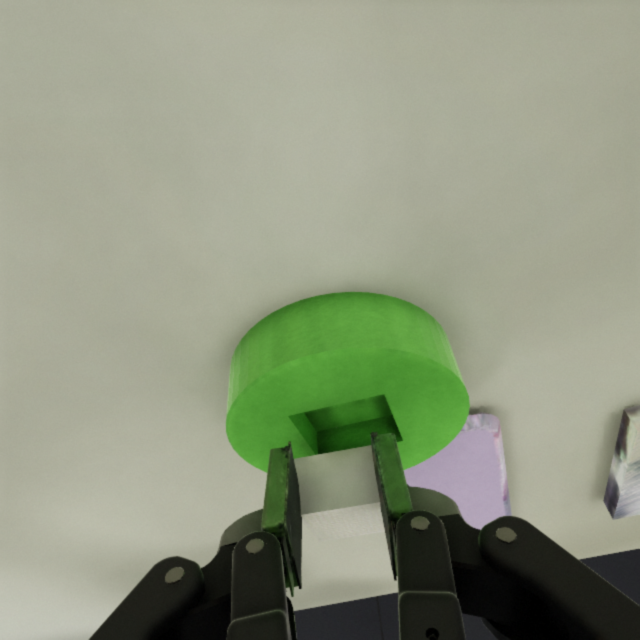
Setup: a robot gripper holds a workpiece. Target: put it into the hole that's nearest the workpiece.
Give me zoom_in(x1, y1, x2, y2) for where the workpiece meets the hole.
zoom_in(230, 320, 460, 550)
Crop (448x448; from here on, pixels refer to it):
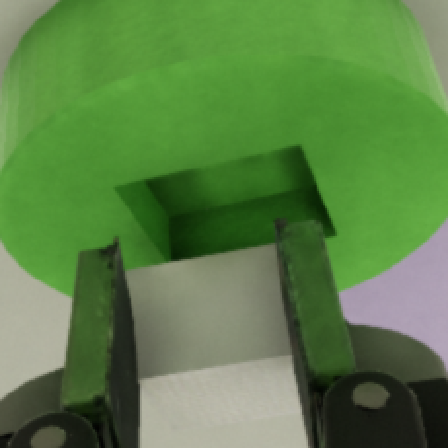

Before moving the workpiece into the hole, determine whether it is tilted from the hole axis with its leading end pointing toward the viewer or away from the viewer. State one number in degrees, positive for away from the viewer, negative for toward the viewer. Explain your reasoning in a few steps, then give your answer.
If it were straight, the workpiece would be seen about 63° from end-on
It's seen about 64° from end-on
Its rear end leans 64 - 63 = 1° away from the viewer, so its leading end points toward the viewer
Answer: -1

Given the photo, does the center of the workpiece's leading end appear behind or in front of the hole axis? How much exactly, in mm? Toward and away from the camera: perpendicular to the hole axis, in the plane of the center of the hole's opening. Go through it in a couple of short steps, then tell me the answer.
Leading end at [217, 288], hole at [231, 212]
Gap along the axis ≈ 8.0 mm
Pushed straight in, it lands at [213, 251]
Its miss has a component of 36.9 px away from the viewer
Scale that way ≈ 2.66 px/mm
Offset = 36.9 / 2.66 = 13.9 mm
Answer: behind, 13.9 mm

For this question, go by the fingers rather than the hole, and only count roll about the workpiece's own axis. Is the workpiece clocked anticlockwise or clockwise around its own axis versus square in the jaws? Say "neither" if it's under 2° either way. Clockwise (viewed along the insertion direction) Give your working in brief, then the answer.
Across its leading end, its midline runs from [143, 301] to [293, 275]
Square in the fingers, that would run from [141, 297] to [294, 279]
So it's rolled about 7° anticlockwise
Answer: anticlockwise

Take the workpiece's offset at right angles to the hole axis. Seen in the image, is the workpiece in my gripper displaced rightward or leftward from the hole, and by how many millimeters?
Leftward, 4.3 mm
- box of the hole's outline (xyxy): [114, 142, 336, 271]
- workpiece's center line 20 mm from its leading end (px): [229, 394]
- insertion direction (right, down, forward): [-0.07, -0.71, 0.70]
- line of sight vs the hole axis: 59°
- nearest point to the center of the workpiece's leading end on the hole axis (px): [236, 250]
